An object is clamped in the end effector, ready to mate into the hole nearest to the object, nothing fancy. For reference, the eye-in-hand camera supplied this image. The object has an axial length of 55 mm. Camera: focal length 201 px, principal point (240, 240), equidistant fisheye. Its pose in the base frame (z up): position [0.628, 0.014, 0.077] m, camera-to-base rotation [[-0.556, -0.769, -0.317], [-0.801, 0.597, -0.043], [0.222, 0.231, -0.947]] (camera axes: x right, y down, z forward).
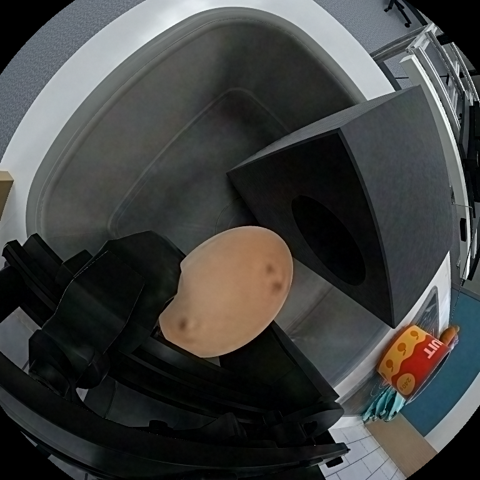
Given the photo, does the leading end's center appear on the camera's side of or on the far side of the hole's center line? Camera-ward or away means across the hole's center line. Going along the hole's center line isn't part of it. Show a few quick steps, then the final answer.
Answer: Leading end at (280, 237), hole at (326, 243)
Gap along the axis ≈ 10.8 mm
Pushed straight in, it lands at (304, 219)
Its miss has a component of 2.4 px away from the camera
Scale that way ≈ 1.03 px/mm
Offset = 2.4 / 1.03 = 2.3 mm
So: Far side
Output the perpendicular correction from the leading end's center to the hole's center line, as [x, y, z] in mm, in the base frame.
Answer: [-8.6, 0.0, 7.6]
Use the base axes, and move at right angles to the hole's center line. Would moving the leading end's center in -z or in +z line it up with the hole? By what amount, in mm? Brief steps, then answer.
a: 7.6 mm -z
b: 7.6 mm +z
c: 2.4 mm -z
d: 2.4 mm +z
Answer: Move down in the image ≈ 11.2 mm, along [-0.87, 0.00, 0.50]
Move away from the camera ≈ -2.3 mm, along [-0.50, 0.00, -0.87]
z: 11.2 × 0.5 + -2.3 × -0.87 = 7.6 mm
So: b
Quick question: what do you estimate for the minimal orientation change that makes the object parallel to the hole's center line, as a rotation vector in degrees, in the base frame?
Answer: [0, 0, -10]
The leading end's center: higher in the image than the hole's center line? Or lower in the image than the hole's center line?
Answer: Higher
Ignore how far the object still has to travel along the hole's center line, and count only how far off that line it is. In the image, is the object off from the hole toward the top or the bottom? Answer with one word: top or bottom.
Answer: top
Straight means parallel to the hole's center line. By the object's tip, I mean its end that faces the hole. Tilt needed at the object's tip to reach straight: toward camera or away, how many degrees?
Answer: Away, 4°
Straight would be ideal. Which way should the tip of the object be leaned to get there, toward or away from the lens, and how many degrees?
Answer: Away from the lens, 4°
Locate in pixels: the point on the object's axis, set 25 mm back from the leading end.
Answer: (229, 290)
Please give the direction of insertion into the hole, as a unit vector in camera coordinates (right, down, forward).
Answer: [0.80, -0.60, 0.04]
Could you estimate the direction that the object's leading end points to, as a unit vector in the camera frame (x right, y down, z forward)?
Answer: [0.70, -0.72, 0.00]
